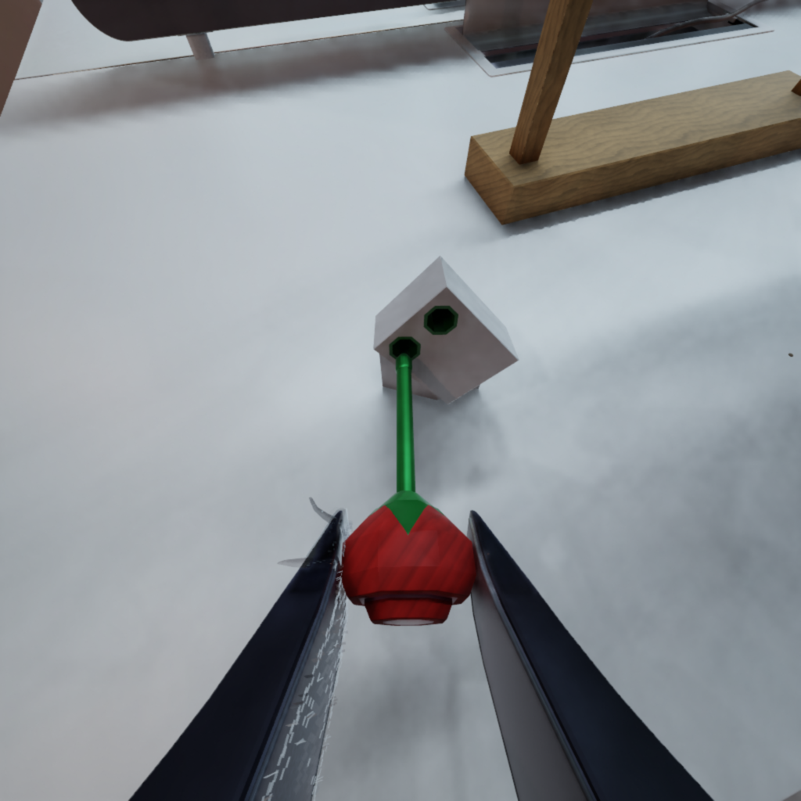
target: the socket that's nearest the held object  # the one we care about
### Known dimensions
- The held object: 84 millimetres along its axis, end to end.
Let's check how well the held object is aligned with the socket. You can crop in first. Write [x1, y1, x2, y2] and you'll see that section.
[340, 300, 460, 420]
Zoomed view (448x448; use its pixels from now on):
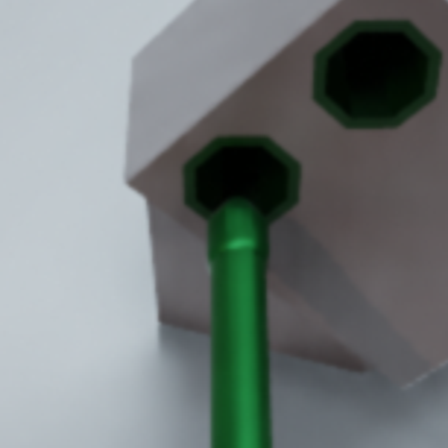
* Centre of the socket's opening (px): x=241, y=184
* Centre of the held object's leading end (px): x=237, y=204
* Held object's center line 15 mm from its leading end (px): x=239, y=317
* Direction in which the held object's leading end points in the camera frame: [-0.01, -0.78, 0.62]
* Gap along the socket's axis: 1.3 mm
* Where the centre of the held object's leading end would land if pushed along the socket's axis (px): x=236, y=197
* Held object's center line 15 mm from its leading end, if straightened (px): x=240, y=308
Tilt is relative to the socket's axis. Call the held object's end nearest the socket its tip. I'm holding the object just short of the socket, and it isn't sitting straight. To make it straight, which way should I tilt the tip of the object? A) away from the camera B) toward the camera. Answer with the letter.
A
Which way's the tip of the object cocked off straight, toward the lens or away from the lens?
Toward
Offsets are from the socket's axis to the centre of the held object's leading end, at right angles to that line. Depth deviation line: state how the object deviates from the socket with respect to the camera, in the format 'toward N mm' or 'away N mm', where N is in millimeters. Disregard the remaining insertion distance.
away 1.6 mm
